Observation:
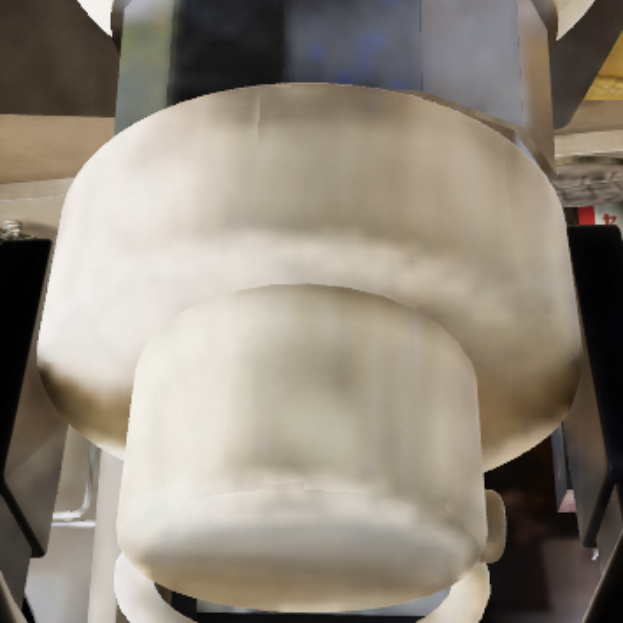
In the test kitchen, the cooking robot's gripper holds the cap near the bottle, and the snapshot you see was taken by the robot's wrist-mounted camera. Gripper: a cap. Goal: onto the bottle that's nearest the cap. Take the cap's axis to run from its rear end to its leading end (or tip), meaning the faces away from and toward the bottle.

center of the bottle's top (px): [332, 188]
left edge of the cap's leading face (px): [66, 245]
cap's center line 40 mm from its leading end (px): [307, 520]
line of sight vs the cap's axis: 56 degrees
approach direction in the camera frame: [0.01, -0.94, 0.33]
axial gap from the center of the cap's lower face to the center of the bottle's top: 10 mm
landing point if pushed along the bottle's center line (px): [314, 187]

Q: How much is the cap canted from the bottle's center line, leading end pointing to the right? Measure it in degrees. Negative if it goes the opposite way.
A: 0

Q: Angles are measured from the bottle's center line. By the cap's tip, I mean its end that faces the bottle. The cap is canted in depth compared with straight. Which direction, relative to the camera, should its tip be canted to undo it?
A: Toward the camera

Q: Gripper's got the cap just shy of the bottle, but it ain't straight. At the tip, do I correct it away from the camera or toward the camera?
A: Toward
